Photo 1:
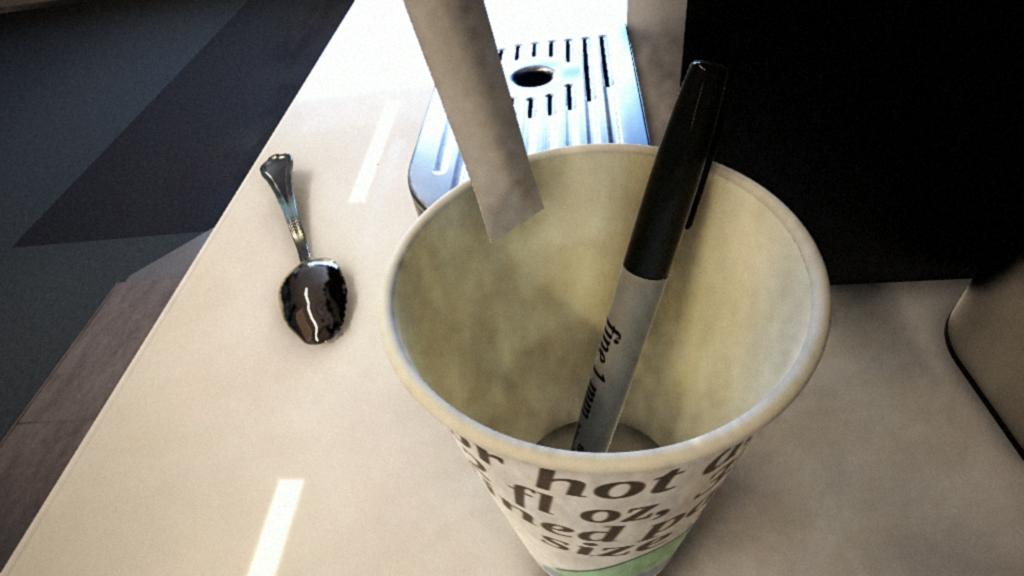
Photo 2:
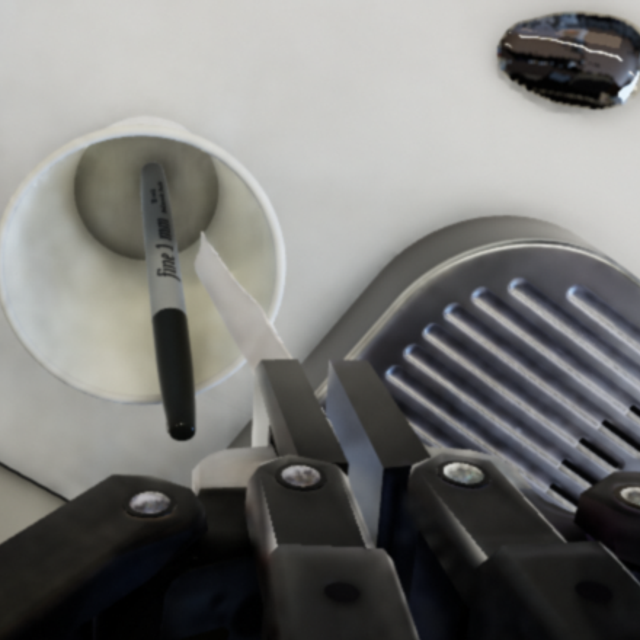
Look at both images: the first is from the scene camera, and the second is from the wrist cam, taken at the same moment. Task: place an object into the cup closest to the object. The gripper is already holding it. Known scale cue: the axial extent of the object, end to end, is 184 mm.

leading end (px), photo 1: (517, 225)
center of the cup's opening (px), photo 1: (592, 262)
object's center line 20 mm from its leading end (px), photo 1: (493, 148)
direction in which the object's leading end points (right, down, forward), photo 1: [0.25, 0.67, 0.69]
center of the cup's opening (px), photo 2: (138, 272)
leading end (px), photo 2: (202, 255)
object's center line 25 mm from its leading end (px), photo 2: (211, 271)
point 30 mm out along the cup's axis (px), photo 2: (135, 304)
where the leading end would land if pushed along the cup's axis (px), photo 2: (202, 255)
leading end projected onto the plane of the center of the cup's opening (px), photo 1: (518, 228)
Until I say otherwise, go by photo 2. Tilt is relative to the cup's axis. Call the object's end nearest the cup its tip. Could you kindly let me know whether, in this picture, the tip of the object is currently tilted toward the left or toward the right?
The tip is tilted toward the left.
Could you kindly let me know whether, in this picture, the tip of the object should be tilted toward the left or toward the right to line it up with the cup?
The tip should be tilted toward the right.
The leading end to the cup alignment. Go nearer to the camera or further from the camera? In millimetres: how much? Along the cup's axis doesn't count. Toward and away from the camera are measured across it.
5.4 mm further
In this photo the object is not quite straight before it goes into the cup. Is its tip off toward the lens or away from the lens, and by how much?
Away from the lens, 5.7°
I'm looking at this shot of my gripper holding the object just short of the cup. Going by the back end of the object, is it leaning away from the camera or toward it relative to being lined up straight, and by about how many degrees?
Toward the camera, 5.7°
